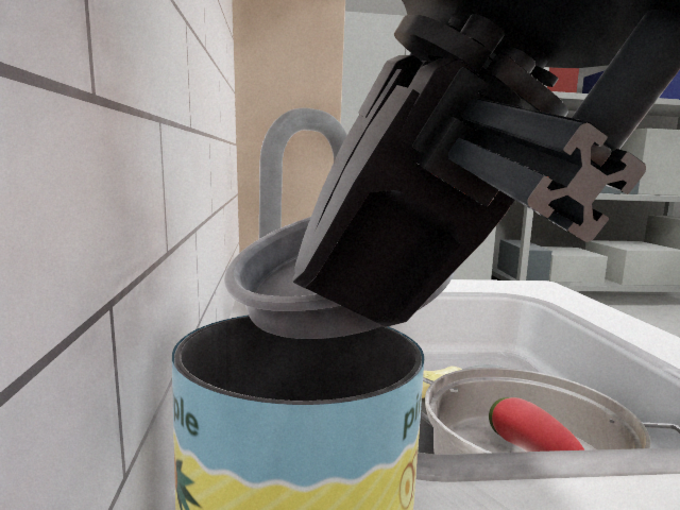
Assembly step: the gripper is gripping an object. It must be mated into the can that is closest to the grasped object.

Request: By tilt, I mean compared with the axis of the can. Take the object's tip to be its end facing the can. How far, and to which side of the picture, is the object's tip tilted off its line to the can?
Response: 16° to the right
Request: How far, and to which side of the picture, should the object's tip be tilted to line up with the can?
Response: 16° to the left
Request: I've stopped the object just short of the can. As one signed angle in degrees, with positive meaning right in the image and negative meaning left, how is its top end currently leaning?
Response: -16°
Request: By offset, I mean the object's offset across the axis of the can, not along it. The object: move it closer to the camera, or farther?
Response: Closer
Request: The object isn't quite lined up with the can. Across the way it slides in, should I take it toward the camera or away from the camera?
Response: toward
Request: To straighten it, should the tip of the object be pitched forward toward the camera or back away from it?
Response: The tip should be pitched forward toward the camera.
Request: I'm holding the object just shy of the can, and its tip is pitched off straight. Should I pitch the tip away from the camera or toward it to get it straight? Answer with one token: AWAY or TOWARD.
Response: TOWARD
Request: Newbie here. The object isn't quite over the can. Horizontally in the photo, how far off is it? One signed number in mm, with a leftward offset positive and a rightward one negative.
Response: -12.8 mm
